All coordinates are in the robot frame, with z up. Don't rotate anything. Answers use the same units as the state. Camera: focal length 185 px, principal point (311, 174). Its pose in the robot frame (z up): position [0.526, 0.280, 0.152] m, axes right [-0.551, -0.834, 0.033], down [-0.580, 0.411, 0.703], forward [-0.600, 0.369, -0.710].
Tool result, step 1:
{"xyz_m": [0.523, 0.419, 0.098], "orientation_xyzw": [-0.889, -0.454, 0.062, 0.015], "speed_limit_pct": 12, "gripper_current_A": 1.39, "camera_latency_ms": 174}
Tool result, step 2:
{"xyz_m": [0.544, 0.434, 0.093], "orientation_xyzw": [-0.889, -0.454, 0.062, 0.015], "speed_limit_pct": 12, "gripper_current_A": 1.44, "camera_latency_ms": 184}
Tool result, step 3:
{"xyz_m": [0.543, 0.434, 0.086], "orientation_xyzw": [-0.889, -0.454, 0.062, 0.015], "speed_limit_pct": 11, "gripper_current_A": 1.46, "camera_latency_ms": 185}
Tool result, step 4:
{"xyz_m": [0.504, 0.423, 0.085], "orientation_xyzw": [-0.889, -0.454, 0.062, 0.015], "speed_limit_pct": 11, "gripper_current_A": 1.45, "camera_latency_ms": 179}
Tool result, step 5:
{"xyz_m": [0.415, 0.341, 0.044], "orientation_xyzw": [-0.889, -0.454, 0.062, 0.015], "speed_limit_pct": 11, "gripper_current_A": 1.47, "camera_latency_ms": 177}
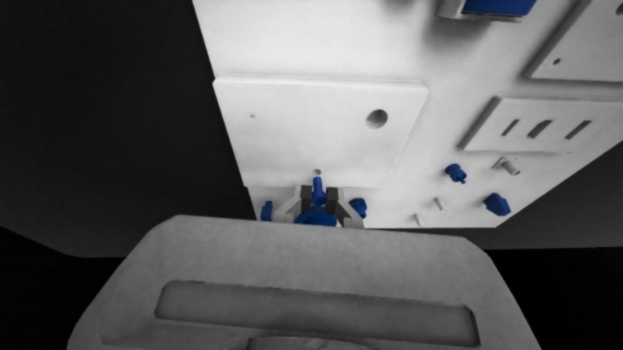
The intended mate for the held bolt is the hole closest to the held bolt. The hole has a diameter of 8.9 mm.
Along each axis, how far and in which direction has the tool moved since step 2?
[-0.129, -0.093, -0.049]

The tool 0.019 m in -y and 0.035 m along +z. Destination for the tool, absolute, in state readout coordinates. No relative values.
[0.415, 0.322, 0.079]

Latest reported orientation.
[-0.889, -0.454, 0.062, 0.015]
